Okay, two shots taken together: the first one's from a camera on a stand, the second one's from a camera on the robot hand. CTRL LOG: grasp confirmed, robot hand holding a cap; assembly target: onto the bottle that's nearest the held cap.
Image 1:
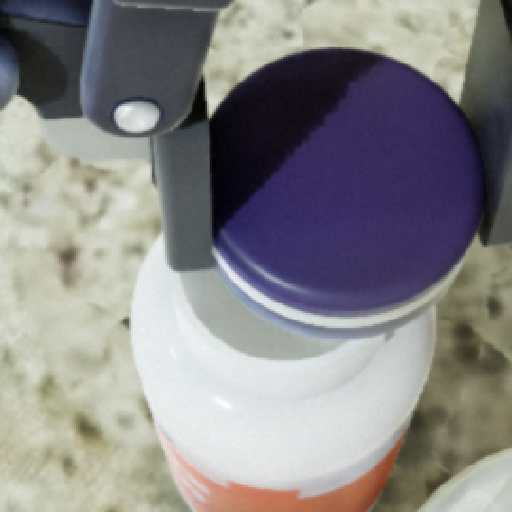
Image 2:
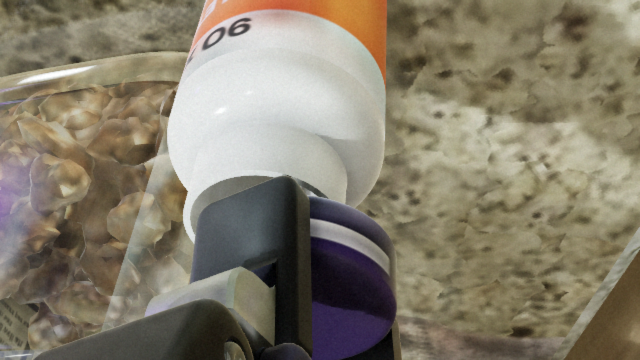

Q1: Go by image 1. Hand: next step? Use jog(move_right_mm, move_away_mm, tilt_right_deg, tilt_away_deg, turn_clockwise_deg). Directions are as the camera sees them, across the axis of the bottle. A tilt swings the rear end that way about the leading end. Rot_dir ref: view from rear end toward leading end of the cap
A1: jog(-7.0, -6.7, -1, 1, 0)
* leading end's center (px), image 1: (334, 210)
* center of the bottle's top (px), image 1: (284, 258)
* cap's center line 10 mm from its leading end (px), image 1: (339, 180)
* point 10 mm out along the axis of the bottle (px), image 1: (284, 230)
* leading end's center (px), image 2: (302, 255)
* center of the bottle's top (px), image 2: (263, 226)
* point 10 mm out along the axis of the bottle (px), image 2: (257, 264)
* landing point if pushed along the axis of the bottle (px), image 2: (303, 243)
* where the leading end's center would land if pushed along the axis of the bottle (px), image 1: (333, 219)

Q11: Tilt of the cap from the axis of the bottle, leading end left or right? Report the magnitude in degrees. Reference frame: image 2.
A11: 0°
